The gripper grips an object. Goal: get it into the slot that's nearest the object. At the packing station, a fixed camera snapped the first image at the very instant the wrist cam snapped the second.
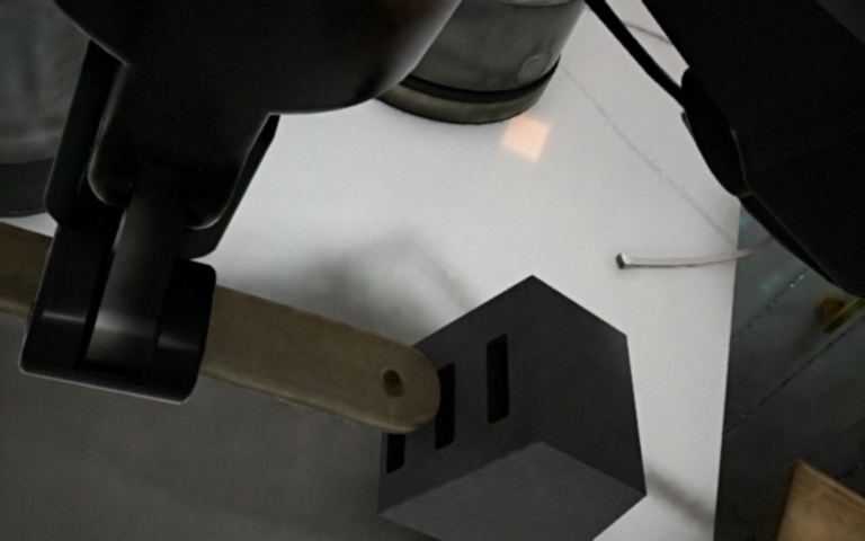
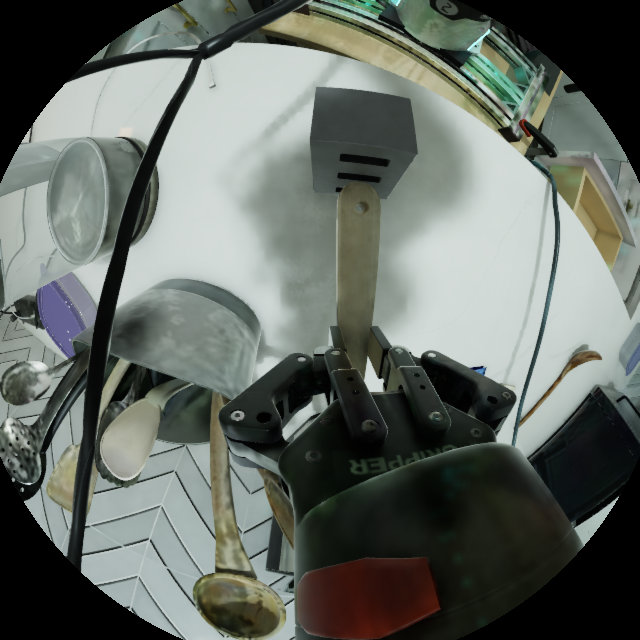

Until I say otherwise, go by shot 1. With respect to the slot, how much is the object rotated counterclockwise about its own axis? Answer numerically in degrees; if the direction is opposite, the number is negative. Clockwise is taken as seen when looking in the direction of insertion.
-4
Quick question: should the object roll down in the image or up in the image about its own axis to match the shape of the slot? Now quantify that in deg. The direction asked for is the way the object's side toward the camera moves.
Up, 4 deg
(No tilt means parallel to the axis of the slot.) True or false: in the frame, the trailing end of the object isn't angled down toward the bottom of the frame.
False
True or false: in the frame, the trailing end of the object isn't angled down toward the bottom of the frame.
False
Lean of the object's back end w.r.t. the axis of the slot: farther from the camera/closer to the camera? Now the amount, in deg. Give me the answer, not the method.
Farther, 7 deg
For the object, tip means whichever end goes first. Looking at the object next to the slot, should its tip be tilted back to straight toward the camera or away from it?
Its tip should be tilted back away from the camera.
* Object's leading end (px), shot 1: (435,399)
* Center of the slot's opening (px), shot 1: (444,405)
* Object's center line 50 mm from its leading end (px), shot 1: (292,356)
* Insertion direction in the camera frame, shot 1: [0.73, 0.44, 0.53]
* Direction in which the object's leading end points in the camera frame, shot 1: [0.84, 0.31, 0.44]
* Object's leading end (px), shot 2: (359,183)
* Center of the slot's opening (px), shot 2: (359,177)
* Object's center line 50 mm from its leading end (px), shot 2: (357,255)
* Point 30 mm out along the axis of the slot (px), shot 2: (358,217)
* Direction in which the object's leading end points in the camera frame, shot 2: [0.02, -0.96, -0.28]
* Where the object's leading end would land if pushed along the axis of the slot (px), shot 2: (359,177)
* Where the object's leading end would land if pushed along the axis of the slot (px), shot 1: (445,404)
